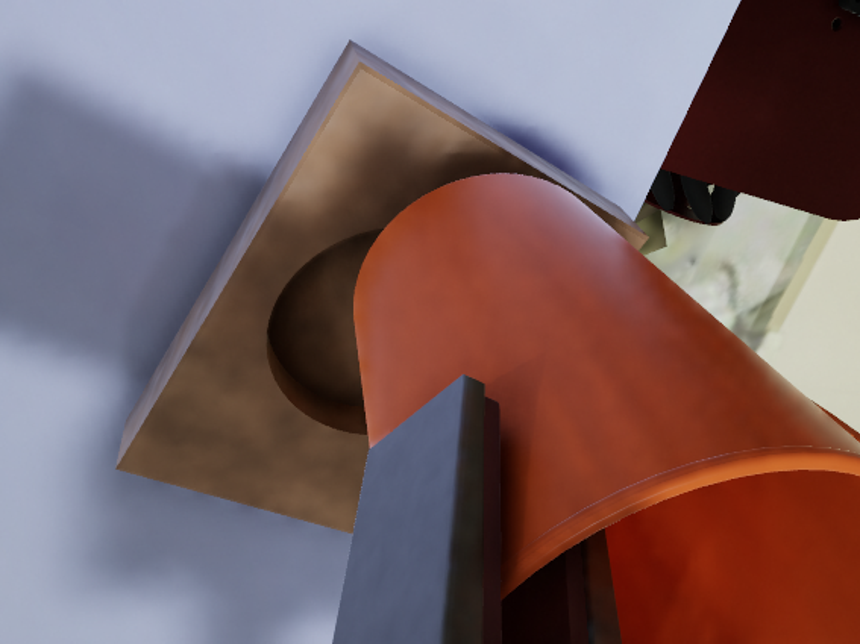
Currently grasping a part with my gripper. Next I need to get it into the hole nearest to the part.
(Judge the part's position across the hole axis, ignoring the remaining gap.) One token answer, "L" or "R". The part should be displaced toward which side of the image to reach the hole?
L

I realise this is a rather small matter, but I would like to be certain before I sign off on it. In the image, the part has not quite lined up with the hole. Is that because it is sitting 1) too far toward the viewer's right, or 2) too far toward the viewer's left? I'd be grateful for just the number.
1

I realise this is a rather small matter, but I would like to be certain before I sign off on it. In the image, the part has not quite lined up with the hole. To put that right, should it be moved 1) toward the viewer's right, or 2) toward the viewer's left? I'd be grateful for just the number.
2

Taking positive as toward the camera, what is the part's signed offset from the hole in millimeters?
+14.9 mm

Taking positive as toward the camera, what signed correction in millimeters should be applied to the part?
-14.9 mm

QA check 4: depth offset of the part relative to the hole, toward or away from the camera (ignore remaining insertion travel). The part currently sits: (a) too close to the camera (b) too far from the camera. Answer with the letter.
a
